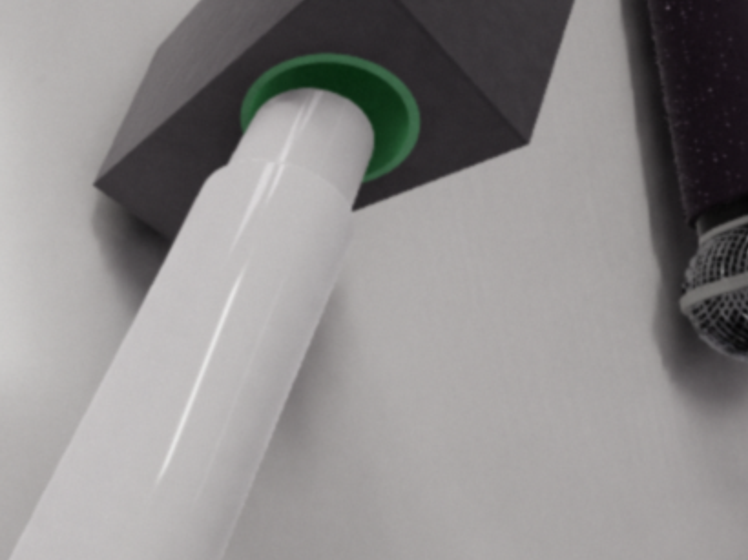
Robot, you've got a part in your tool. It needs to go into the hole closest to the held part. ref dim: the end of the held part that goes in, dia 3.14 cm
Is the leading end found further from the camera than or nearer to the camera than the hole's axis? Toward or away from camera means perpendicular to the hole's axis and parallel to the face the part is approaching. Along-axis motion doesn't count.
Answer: Nearer
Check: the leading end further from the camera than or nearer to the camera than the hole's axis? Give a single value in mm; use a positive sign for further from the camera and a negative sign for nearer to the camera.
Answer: -1.9
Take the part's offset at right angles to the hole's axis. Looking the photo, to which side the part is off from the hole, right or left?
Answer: Left
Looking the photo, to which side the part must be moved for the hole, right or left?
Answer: Right
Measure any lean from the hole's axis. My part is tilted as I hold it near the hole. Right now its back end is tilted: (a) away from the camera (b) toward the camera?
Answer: b
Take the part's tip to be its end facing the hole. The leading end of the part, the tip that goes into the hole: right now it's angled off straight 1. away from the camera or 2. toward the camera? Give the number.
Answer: 1
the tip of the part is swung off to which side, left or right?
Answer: right
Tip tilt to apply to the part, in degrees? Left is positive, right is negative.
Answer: +3°
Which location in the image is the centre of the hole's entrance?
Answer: (323, 128)
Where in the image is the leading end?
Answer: (311, 136)
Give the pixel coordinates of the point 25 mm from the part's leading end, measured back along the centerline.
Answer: (266, 233)
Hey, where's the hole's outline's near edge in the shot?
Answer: (349, 64)
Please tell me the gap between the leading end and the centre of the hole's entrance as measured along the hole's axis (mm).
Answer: 4.4
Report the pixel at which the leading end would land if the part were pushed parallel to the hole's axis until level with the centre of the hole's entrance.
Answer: (318, 119)
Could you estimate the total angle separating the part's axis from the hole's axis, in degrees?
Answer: 3
